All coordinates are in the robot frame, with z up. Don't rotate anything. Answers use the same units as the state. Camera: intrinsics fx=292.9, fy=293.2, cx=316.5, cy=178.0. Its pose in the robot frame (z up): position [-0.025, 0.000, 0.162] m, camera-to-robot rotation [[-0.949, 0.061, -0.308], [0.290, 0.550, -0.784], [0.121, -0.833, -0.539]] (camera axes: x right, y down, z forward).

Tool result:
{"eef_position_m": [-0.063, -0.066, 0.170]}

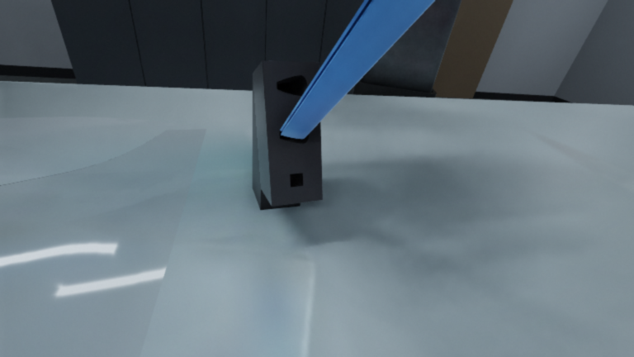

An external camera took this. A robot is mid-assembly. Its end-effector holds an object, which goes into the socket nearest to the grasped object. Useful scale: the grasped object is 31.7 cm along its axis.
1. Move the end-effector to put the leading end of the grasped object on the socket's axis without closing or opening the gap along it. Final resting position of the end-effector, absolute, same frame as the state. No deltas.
[-0.065, -0.065, 0.168]
